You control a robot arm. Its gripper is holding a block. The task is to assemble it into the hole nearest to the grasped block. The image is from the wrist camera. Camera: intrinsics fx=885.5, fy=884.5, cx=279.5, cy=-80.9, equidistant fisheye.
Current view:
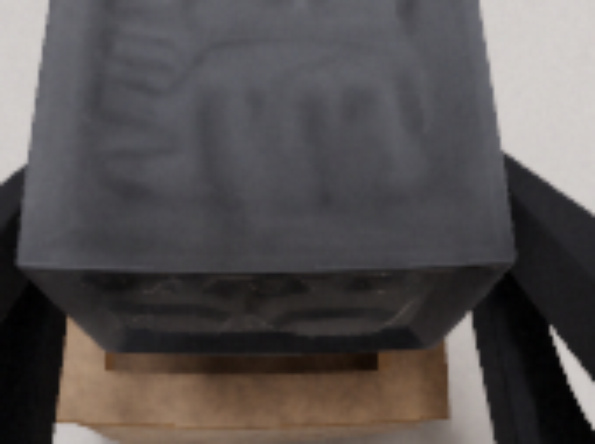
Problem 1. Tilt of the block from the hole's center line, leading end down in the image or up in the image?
Down
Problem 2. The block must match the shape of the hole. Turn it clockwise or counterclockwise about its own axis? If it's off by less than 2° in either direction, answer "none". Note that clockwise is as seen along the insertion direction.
none
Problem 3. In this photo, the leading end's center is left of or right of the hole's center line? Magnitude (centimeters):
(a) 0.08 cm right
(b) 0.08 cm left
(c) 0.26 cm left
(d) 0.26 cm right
d
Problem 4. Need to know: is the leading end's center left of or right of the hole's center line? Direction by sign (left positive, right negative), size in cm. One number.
-0.26
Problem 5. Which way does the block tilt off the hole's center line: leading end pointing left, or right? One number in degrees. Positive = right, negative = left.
4
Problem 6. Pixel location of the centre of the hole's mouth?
[246, 237]
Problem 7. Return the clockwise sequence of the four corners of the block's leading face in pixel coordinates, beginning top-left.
[123, 65], [411, 62], [436, 349], [103, 352]
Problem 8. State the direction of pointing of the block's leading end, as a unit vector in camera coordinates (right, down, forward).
[0.00, 0.61, 0.79]
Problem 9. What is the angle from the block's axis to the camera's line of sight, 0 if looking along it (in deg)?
19°
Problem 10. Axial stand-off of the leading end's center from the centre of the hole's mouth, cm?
Unclear from nearly end-on: probably 2.90 to 4.90 cm. A side view would help.
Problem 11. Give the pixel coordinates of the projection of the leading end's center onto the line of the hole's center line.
[252, 204]
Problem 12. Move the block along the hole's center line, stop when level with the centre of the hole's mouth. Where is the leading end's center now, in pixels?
[259, 236]
